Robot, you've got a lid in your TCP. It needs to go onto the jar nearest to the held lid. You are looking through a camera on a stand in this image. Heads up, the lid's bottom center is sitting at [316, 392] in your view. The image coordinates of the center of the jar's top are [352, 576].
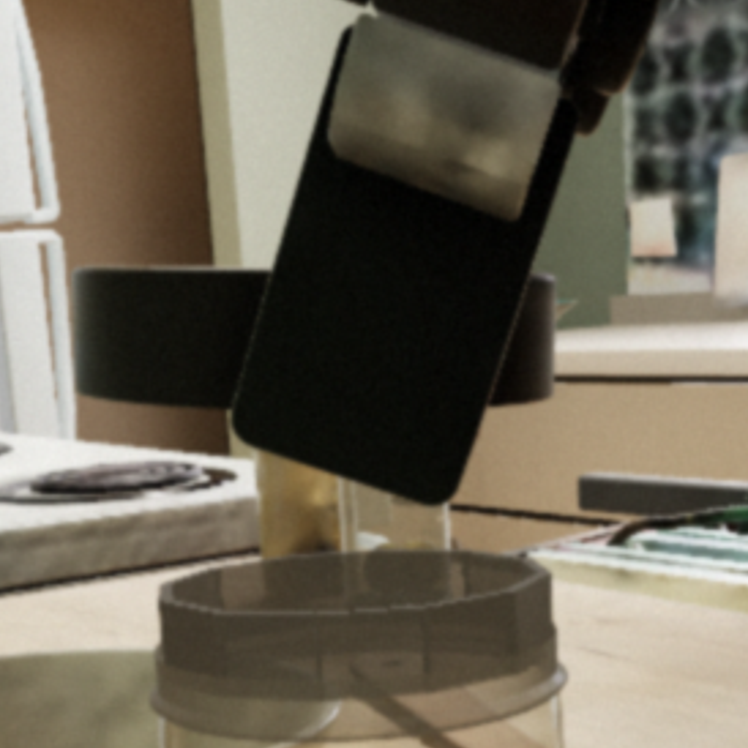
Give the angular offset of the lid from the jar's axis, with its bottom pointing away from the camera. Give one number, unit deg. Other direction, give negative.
1
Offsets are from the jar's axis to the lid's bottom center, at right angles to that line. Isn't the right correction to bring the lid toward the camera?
No
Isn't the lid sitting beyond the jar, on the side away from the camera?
No
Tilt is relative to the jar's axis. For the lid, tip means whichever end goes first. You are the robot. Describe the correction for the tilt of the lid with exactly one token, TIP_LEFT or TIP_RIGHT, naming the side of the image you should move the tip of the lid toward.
TIP_RIGHT
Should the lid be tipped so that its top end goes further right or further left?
left
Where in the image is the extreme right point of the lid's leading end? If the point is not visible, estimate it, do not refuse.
[552, 394]
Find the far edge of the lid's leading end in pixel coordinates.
[317, 376]
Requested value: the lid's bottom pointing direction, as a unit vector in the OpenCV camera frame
[-0.01, 0.96, 0.27]
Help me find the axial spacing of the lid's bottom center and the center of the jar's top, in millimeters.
20.6
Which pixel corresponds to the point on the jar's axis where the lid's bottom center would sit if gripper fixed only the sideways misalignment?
[339, 388]
